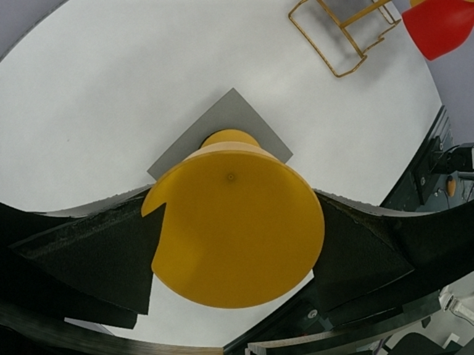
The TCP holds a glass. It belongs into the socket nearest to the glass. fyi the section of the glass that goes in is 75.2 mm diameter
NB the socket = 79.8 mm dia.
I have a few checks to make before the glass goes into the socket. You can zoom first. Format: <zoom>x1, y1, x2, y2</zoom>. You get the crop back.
<zoom>160, 70, 420, 330</zoom>
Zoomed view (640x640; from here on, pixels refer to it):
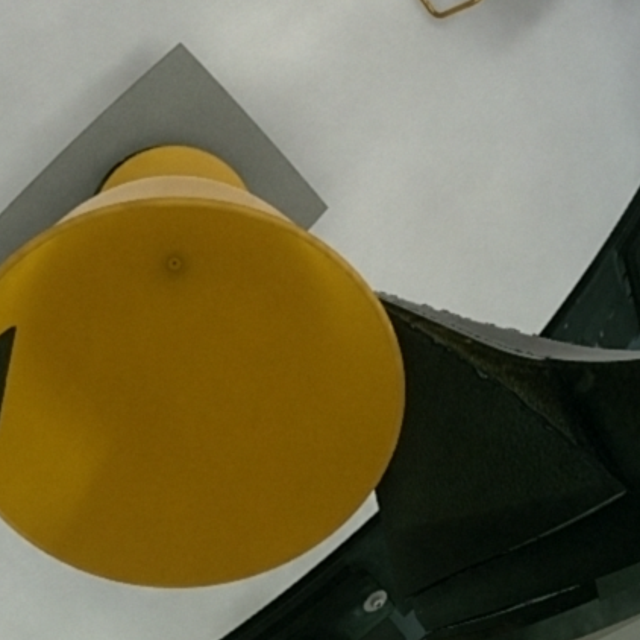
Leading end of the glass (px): (174, 227)
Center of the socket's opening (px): (168, 227)
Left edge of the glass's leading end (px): (93, 224)
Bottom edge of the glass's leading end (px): (174, 304)
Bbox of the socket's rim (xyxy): [87, 145, 245, 308]
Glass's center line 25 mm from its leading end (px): (174, 240)
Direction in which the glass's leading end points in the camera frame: [-0.03, -0.28, 0.96]
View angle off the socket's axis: 13°

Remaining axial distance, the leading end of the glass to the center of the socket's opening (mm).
Can't tell exactly when looking along the axis: probably 3 to 31 mm. A look from the side would help.
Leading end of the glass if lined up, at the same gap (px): (176, 227)
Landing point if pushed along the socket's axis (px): (167, 227)

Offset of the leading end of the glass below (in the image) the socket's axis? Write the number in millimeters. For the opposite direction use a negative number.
0.0

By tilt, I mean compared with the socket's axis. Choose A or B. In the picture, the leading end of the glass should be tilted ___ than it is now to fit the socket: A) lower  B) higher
A

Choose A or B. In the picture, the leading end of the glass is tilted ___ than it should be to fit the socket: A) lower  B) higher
B

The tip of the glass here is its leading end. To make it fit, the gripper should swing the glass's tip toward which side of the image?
Left

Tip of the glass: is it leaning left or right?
Right.
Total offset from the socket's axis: 0.9 mm
